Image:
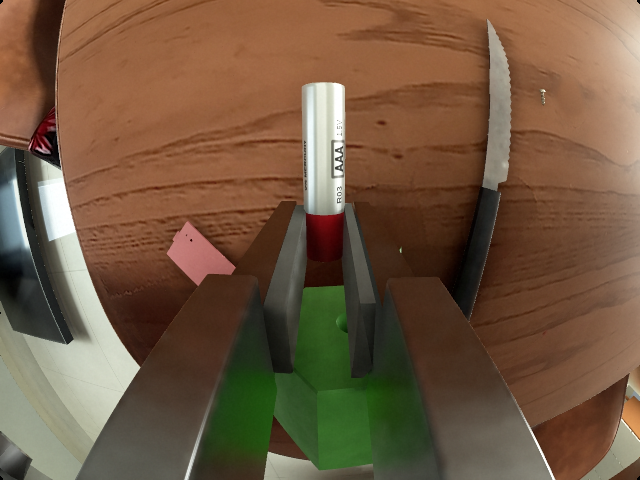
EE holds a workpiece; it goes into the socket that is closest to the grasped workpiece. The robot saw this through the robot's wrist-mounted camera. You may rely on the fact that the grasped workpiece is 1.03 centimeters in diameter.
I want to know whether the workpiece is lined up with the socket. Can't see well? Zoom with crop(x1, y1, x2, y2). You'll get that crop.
crop(130, 70, 420, 360)
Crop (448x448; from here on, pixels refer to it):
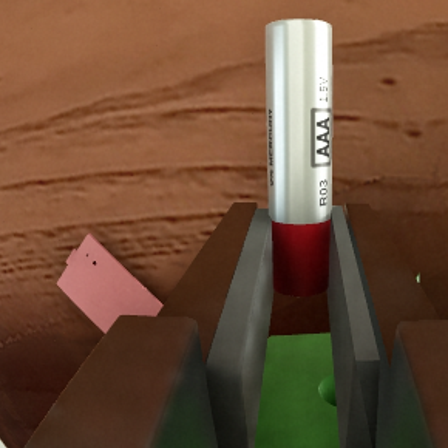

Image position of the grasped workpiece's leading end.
(300, 291)

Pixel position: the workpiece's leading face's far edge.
(302, 279)

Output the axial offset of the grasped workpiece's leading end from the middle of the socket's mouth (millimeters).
16

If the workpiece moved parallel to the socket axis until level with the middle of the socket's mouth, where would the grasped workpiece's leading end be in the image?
(300, 370)

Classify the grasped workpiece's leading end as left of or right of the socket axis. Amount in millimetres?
10 mm left

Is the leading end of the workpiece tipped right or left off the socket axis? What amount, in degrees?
0°

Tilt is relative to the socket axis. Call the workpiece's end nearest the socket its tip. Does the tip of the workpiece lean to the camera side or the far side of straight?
It leans to the far side, by 5°.

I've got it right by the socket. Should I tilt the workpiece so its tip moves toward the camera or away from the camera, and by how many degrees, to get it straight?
Tip toward the camera, 5°

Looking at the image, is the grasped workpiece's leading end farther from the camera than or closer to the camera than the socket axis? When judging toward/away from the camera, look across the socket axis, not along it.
farther

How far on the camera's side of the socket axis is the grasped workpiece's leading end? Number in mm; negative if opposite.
-6
